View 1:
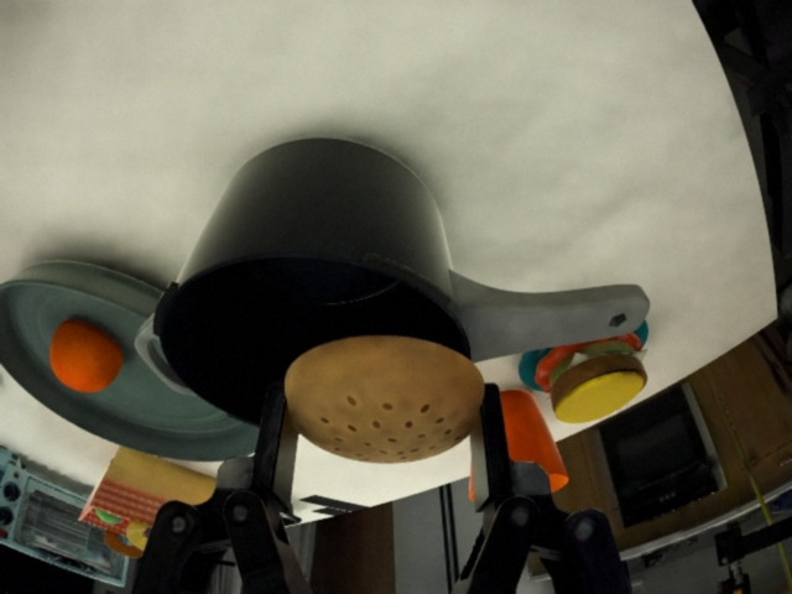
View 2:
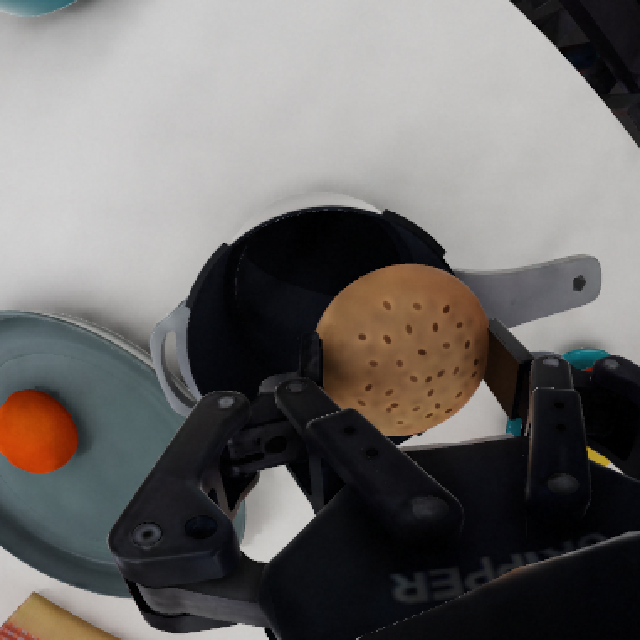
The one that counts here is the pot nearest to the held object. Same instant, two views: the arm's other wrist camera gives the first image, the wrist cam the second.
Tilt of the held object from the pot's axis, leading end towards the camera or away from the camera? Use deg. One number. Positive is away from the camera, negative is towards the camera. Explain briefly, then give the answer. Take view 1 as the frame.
Leading end at [384, 391]
20 mm back along its center line: [381, 446]
If it were straight, that would be at [385, 446]
The difference has a component of 1.0 px away from the camera
At about 1.21 px/mm, that's 1.0 / 1.21 = 0.8 mm
Its tail end leans asin(0.8 / 20) = 2° that way, so its leading end points towards the camera
Final answer: -2
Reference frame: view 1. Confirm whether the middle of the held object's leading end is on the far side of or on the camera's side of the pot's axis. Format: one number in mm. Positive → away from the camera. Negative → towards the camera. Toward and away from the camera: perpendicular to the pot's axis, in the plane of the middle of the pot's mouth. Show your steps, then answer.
View 1: leading end at [384, 391], pot at [311, 372]
View 2: leading end at [401, 350], pot at [330, 351]
Let g be the gap along the axis, d the offset away from view 1's camera, and s the offset to the right in view 1
s ≈ 25.5 mm
In view 1 it looks 3.8 mm out along the axis: 0.85 g + 0.52 d - 0.05 s = 3.8
In view 2 it looks 3.9 mm out along the axis: 0.44 g + 0.88 d + 0.19 s = 3.9
Solving: g = 9.5 mm, d = -5.8 mm
Final answer: -5.8
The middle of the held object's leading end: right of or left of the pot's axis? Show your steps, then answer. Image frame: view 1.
Leading end at [384, 391], pot at [311, 372]
Gap along the axis ≈ 9.6 mm
Pushed straight in, it lands at [383, 367]
Its miss has a component of 72.0 px right
Scale that way ≈ 2.82 px/mm
Offset = 72.0 / 2.82 = 25.5 mm
Final answer: Right
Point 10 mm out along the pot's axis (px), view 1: [309, 396]
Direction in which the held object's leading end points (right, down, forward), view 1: [0.03, -0.76, 0.65]
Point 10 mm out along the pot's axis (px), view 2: [332, 363]
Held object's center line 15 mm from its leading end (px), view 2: [407, 370]
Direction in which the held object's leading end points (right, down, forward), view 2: [0.02, -0.30, 0.95]
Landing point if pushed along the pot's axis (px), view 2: [396, 339]
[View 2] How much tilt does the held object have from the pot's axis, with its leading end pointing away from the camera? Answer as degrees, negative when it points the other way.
-1
